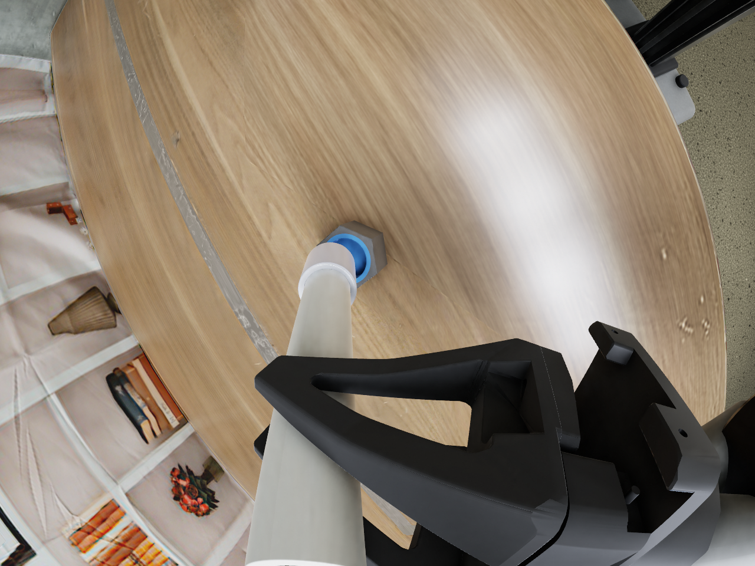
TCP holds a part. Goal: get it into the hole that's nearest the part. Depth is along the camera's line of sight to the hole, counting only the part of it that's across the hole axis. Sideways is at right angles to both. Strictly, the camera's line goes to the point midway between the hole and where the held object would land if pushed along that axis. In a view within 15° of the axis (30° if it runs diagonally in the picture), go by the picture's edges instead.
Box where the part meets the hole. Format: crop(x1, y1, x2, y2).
crop(220, 180, 510, 470)
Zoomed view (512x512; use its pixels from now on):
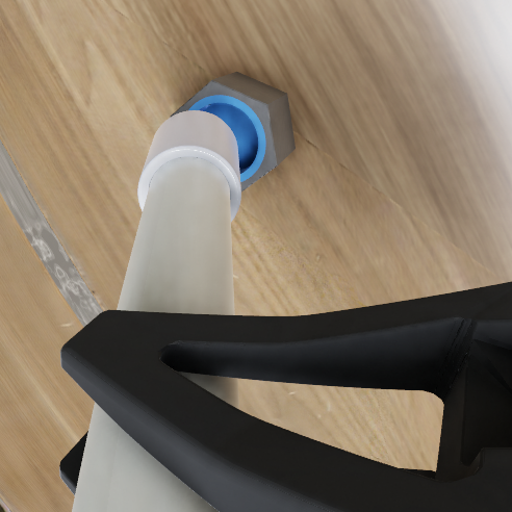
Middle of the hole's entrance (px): [221, 140]
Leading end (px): [194, 151]
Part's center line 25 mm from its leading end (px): [191, 175]
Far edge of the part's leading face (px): [161, 175]
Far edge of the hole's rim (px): [192, 158]
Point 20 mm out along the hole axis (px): [204, 151]
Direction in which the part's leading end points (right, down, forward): [-0.09, -0.39, 0.92]
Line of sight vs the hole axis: 25°
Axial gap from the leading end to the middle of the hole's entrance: 36.2 mm
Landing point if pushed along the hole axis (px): [228, 131]
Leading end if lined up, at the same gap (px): [187, 161]

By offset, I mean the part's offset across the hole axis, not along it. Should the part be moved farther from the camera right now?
Yes

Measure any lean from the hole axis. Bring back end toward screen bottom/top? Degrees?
Toward screen top, 16°

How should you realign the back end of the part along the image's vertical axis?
Tilt it up

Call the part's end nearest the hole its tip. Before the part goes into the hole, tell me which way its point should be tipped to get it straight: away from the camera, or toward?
Toward
